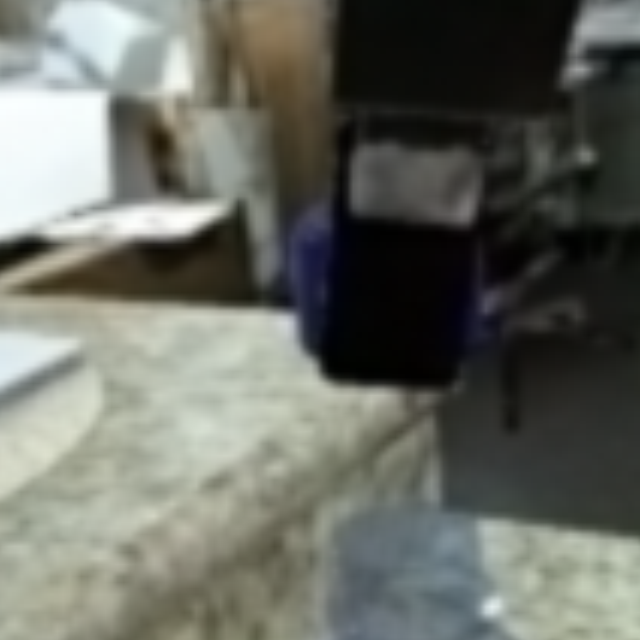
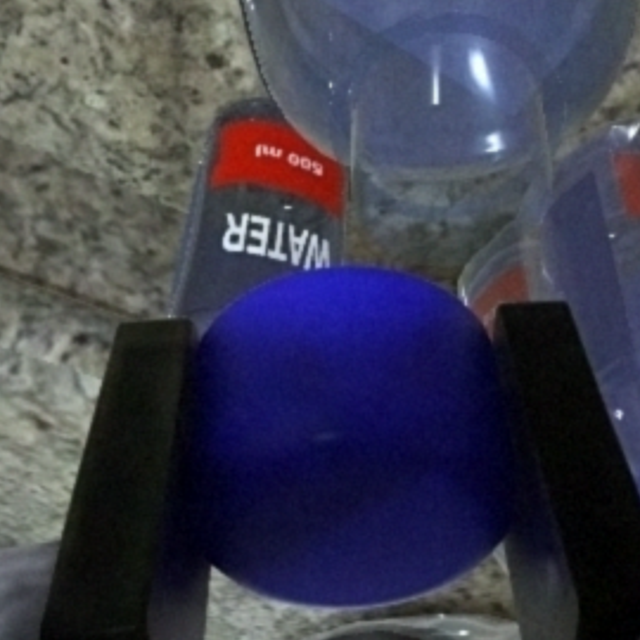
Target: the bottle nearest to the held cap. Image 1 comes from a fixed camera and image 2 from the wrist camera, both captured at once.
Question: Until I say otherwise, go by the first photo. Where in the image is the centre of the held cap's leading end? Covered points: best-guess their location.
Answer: (390, 334)
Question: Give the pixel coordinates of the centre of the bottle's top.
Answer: (405, 530)
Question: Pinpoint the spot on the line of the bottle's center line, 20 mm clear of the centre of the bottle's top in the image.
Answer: (396, 420)
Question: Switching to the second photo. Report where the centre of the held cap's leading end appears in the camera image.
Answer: (345, 377)
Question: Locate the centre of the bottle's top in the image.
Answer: (449, 192)
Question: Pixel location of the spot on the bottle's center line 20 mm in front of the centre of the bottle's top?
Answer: (457, 307)
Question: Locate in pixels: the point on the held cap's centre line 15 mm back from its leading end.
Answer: (352, 497)
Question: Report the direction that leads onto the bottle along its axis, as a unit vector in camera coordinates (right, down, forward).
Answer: [0.01, -0.77, 0.64]
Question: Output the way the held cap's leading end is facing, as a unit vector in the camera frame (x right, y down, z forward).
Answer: [-0.07, -0.74, 0.67]
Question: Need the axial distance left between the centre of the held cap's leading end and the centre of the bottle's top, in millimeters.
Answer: 30.5
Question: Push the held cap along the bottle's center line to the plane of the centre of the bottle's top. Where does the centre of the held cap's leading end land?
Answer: (352, 190)
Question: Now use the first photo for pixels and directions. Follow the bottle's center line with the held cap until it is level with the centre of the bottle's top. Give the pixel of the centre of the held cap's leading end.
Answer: (404, 501)
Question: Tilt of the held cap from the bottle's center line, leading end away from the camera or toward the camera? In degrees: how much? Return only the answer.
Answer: 4.3° away
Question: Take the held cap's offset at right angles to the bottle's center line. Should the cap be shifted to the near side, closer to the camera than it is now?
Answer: Yes
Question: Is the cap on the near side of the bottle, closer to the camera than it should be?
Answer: No
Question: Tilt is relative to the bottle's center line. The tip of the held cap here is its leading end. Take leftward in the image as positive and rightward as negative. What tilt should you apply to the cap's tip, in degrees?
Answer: -2.2°
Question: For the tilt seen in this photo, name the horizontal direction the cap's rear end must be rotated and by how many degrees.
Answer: Left, 2.2°
